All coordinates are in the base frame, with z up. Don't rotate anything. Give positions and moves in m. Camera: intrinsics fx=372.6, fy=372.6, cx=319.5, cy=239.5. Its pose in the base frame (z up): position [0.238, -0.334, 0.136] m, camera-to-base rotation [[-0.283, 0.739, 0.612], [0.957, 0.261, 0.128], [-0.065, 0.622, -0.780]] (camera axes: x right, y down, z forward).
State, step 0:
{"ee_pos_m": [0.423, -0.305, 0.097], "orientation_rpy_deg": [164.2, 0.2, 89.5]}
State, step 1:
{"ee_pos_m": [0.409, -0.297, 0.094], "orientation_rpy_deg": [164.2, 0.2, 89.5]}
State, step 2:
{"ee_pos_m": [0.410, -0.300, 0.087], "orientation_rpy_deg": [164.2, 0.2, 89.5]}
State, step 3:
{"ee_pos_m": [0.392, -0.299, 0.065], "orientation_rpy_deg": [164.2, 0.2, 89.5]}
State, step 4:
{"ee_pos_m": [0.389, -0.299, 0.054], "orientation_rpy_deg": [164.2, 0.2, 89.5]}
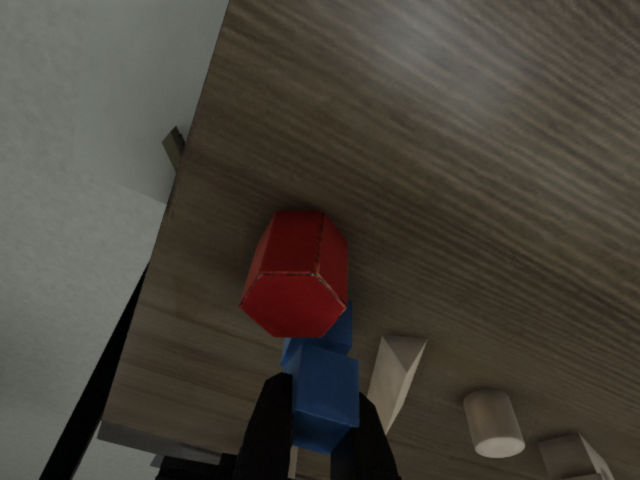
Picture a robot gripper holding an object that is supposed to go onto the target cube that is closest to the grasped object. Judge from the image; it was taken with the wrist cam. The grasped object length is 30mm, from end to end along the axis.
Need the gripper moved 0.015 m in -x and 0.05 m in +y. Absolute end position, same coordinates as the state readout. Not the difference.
[0.374, -0.249, 0.054]
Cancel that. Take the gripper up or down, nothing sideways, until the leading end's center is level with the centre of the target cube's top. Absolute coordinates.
[0.389, -0.299, 0.043]
